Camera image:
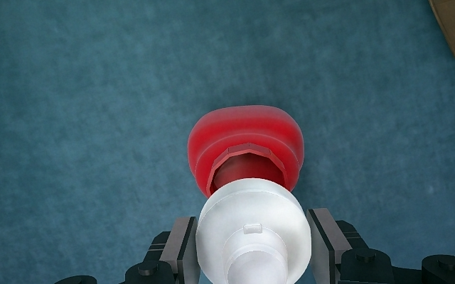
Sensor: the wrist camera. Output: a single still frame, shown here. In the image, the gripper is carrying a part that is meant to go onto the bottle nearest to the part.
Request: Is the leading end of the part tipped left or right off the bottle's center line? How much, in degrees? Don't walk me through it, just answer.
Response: 0°
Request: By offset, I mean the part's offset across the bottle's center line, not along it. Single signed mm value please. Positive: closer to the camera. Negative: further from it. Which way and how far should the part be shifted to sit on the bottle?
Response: 9.6
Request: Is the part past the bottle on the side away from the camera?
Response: Yes
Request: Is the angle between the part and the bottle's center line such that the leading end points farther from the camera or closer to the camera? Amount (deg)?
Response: 0°
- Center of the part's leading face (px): [252, 229]
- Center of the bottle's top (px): [248, 190]
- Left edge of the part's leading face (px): [198, 232]
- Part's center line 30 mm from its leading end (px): [255, 268]
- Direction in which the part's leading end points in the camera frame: [0.02, -0.21, 0.98]
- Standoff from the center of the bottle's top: 18.9 mm
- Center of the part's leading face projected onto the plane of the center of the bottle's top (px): [250, 211]
